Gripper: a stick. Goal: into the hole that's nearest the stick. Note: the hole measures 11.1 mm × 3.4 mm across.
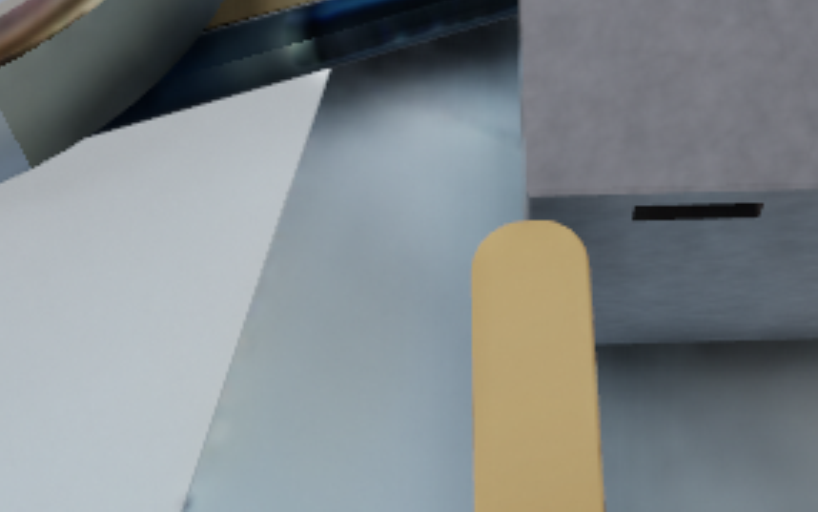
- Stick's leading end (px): [529, 225]
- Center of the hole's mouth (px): [697, 211]
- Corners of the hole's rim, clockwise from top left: [634, 206], [764, 202], [759, 217], [631, 221]
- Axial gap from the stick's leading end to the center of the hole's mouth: 2.2 mm
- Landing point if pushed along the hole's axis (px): [528, 200]
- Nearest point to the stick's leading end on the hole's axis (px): [699, 235]

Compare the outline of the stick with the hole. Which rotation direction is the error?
Counterclockwise

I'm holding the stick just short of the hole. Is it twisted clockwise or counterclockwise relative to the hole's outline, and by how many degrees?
Counterclockwise, 7 degrees.

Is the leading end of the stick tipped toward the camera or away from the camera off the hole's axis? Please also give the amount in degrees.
Away, 6°

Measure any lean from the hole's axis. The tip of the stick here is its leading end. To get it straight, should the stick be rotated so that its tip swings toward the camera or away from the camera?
Toward the camera

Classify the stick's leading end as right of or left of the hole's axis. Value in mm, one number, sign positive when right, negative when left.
-14.3

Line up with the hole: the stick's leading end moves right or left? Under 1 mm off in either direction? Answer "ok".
Right

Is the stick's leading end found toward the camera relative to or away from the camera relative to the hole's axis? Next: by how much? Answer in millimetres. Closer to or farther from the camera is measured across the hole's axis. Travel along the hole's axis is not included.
Toward, 4.5 mm

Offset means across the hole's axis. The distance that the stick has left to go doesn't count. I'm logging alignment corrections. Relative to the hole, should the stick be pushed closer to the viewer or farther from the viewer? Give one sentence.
It should be pushed farther from the viewer.
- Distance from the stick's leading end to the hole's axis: 14.9 mm
